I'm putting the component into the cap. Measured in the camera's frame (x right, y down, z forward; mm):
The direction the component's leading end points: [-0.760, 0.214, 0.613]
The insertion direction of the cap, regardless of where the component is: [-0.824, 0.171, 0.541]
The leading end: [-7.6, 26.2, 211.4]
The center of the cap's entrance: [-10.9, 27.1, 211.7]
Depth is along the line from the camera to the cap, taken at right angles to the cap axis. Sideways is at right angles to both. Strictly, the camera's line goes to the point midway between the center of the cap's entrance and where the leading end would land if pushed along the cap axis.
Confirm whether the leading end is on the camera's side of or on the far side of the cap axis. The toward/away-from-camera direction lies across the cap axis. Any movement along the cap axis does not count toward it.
far side

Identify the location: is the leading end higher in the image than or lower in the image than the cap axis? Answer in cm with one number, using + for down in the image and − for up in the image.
-0.04

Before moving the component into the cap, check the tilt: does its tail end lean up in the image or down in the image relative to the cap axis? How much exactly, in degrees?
2.4 degrees up

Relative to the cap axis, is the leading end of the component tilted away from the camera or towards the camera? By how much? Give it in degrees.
5.6 degrees away
